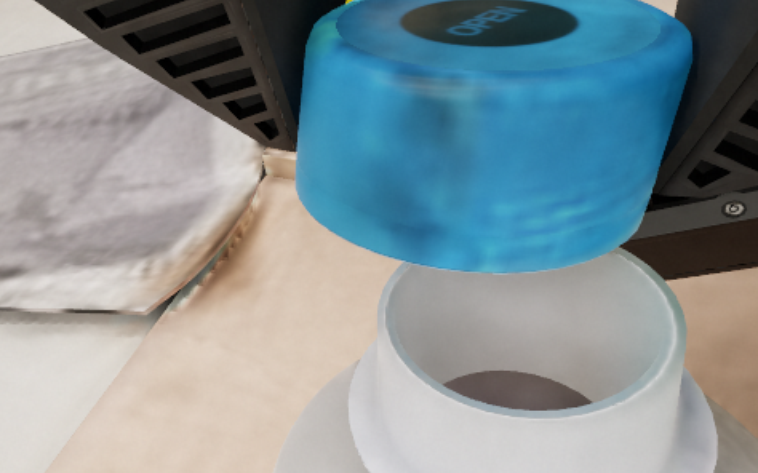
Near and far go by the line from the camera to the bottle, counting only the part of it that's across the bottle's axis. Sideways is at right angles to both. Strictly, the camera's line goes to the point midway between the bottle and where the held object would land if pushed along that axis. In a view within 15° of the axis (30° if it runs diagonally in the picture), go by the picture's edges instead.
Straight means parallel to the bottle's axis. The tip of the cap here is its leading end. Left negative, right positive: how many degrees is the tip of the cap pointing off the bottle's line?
-9°
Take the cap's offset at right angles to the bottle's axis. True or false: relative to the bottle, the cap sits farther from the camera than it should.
True
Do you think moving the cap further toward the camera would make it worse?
No
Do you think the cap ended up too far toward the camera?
No
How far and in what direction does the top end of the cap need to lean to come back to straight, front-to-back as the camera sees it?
13° toward the camera
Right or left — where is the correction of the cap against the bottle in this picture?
Right
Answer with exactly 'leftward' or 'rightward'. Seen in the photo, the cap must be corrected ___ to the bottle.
rightward
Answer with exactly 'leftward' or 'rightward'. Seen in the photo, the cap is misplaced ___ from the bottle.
leftward
